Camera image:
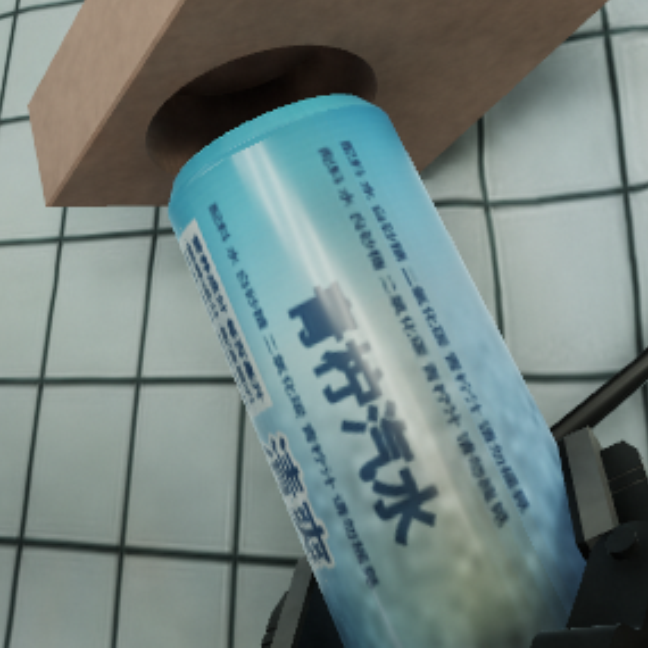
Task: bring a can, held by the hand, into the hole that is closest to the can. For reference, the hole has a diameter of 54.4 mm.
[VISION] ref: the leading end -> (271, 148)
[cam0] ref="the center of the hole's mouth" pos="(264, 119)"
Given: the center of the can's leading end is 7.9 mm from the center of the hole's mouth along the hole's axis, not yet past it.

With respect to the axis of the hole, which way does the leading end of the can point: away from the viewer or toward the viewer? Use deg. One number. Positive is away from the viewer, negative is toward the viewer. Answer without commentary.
-10

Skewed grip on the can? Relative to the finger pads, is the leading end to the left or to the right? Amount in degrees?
Left, 1°

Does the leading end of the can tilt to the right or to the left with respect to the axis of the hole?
Left

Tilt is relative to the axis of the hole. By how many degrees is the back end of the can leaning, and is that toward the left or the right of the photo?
6°, toward the right.
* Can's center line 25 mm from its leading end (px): (317, 248)
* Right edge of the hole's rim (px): (376, 82)
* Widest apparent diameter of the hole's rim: 240 px
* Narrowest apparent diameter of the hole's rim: 119 px
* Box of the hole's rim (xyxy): [145, 45, 376, 181]
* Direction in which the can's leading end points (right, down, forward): [-0.42, -0.85, 0.32]
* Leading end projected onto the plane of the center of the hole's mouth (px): (261, 119)
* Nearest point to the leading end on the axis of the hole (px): (274, 148)
